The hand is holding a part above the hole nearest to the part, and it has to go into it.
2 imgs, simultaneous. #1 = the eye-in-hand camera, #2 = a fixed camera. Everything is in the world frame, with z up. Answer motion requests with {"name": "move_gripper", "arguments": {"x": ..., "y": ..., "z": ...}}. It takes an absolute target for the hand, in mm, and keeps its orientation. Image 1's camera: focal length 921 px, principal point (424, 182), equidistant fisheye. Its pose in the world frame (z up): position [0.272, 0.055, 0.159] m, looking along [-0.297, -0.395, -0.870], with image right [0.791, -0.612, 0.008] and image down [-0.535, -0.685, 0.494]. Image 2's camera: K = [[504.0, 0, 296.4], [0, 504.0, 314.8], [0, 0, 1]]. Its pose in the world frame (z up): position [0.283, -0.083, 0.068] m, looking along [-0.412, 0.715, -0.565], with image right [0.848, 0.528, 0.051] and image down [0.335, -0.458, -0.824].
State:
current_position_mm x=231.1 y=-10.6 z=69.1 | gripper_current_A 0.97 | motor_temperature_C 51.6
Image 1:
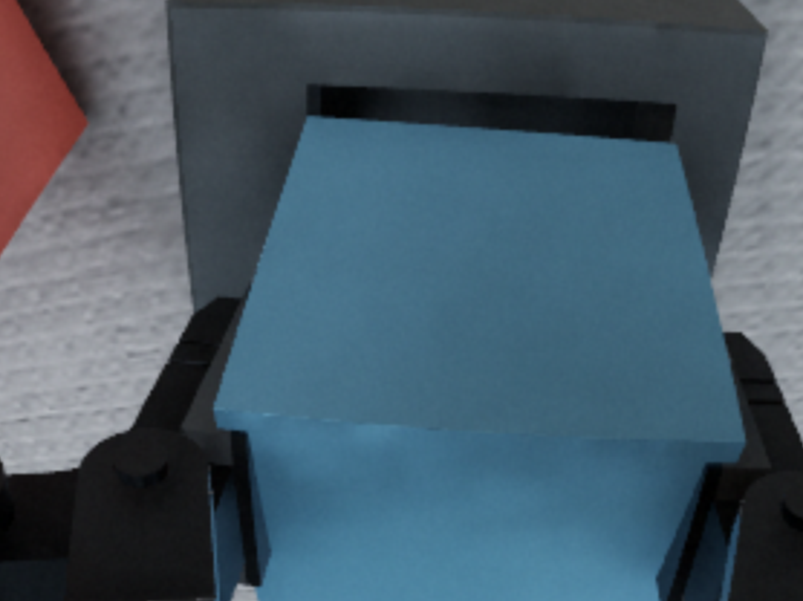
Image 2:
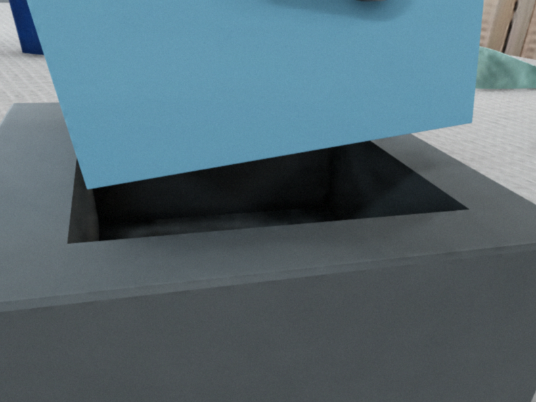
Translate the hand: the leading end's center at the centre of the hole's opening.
{"name": "move_gripper", "arguments": {"x": 231.0, "y": -11.5, "z": 62.8}}
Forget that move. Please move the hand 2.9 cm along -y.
{"name": "move_gripper", "arguments": {"x": 231.1, "y": -39.6, "z": 69.1}}
